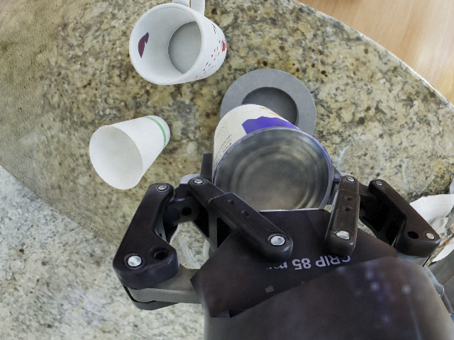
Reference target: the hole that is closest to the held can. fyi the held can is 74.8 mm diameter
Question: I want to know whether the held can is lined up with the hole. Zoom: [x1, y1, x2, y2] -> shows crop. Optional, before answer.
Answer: [180, 50, 340, 210]
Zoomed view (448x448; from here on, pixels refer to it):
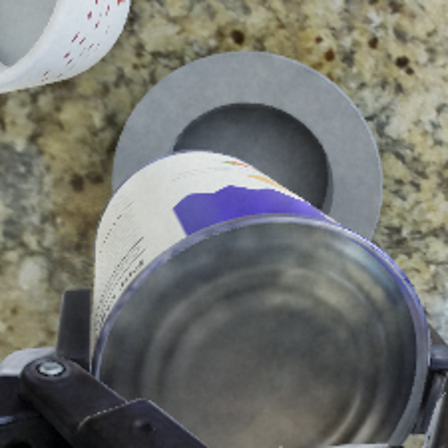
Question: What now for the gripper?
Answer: Tilt the held can's back end 13° to the left and 3° toward the bottom of the picture, pivoting on its leading end. Shift the held can 16.5 mm to the right and 9.6 mm toward the top of the picture. Then push it straight in.
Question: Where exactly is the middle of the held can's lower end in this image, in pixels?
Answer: (196, 250)
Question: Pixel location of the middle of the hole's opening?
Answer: (247, 189)
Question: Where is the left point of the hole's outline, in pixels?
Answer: (160, 184)
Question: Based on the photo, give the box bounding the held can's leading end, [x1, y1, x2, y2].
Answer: [94, 149, 294, 344]
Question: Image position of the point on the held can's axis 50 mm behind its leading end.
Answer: (220, 295)
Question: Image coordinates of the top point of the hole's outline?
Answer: (251, 102)
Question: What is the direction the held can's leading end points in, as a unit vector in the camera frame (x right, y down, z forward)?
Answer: [-0.04, -0.39, 0.92]
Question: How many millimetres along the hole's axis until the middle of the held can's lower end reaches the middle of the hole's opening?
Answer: Can't tell exactly when looking along the axis: about 48 to 78 mm. A side view would help.
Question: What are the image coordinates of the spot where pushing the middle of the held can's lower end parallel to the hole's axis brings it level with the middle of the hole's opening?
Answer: (210, 206)
